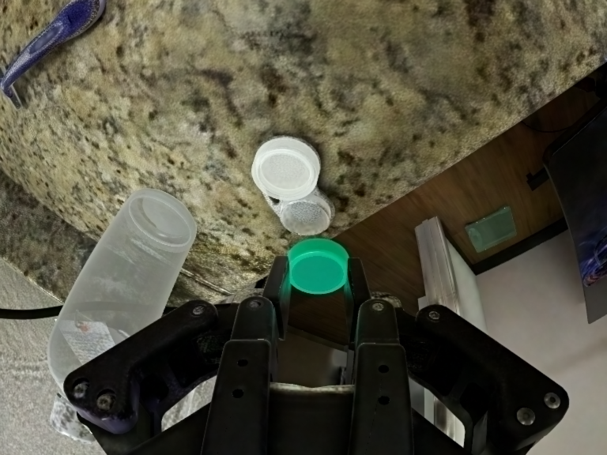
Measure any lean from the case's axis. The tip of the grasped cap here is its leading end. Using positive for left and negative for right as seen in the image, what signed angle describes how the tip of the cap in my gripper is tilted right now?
3°

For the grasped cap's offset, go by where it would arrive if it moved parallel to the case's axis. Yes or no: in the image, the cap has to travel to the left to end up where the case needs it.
Yes

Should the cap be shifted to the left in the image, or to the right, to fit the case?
It should be shifted to the left.

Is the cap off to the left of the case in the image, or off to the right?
It's off to the right.

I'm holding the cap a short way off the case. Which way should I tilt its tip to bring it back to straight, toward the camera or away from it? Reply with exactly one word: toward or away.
toward

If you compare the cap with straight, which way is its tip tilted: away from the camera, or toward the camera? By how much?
Away from the camera, 12 degrees

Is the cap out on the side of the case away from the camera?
Yes

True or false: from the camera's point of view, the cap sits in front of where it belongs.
False
